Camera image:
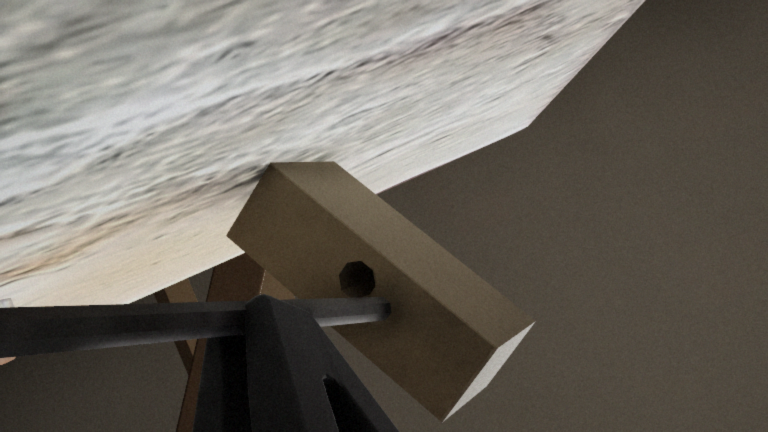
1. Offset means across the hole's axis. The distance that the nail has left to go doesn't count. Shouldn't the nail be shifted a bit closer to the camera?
No
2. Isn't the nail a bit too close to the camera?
Yes
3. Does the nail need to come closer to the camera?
No.
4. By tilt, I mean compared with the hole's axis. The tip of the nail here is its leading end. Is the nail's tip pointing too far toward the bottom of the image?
Yes
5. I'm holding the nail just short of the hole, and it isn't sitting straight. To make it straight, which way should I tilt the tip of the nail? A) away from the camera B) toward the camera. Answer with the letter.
B
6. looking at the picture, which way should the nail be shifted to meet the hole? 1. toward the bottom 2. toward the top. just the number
2
